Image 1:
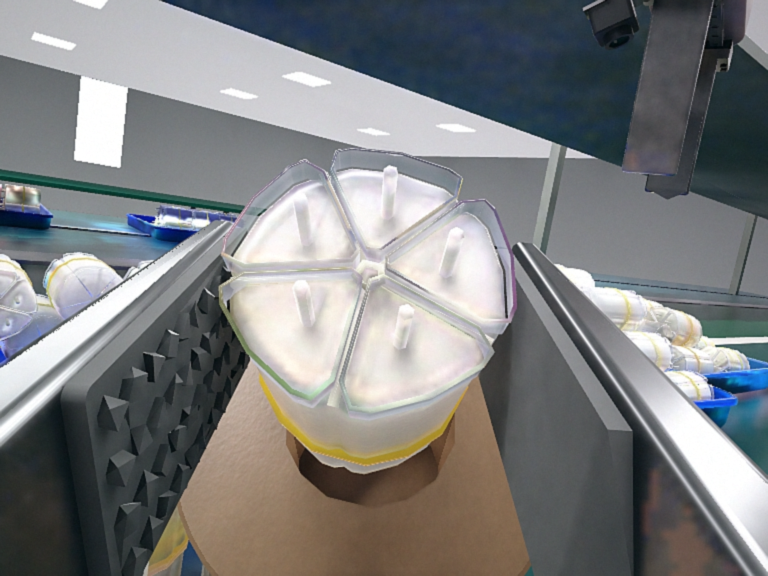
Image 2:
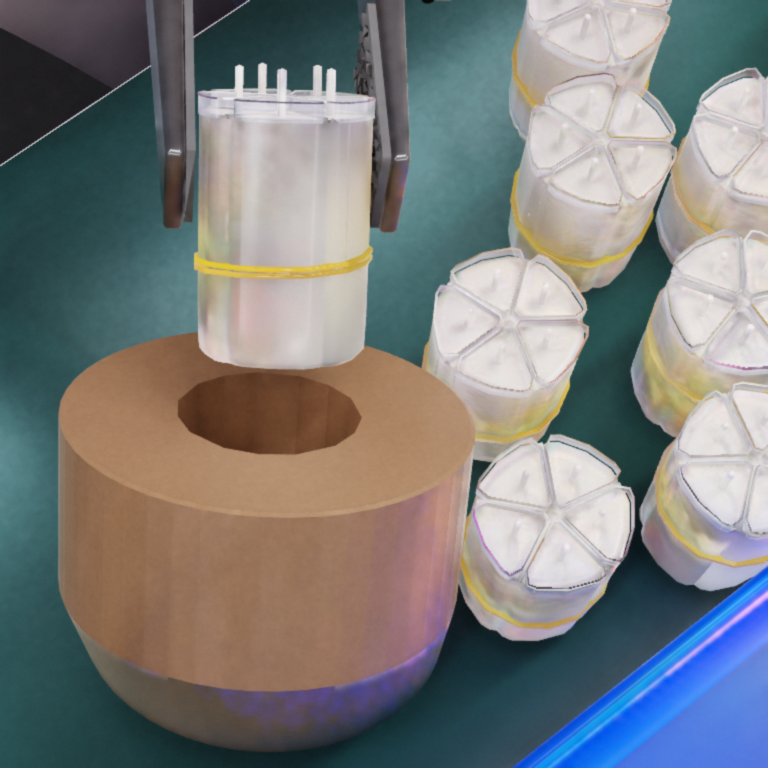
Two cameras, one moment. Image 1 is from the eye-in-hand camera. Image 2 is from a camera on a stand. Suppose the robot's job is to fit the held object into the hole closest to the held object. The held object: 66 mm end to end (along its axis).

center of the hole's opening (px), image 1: (370, 418)
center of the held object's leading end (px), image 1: (364, 388)
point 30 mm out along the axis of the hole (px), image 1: (373, 355)
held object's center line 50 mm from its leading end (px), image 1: (368, 292)
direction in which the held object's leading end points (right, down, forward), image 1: [-0.04, 0.45, 0.89]
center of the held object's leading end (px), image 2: (280, 353)
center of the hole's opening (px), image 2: (269, 411)
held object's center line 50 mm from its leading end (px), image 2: (285, 135)
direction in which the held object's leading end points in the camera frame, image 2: [-0.03, 0.97, 0.23]
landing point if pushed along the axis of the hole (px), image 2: (276, 412)
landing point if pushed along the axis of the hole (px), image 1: (363, 417)

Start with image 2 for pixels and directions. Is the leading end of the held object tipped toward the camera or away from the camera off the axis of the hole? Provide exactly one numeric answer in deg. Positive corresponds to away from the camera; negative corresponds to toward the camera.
-12.2

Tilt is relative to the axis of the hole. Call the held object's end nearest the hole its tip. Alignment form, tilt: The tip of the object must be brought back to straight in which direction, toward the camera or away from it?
The tip must be brought back 12.2° away from the camera.

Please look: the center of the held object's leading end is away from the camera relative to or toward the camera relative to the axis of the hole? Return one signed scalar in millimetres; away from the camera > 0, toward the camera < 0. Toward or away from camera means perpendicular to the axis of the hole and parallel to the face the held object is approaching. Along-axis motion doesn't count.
0

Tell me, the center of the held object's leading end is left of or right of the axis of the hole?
right

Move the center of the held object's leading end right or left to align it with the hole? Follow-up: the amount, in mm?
left, 2 mm

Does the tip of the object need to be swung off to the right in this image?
No.

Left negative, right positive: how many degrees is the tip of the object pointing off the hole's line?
2.2°

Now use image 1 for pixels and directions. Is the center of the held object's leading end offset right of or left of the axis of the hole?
left

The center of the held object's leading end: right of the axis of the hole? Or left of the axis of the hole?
left
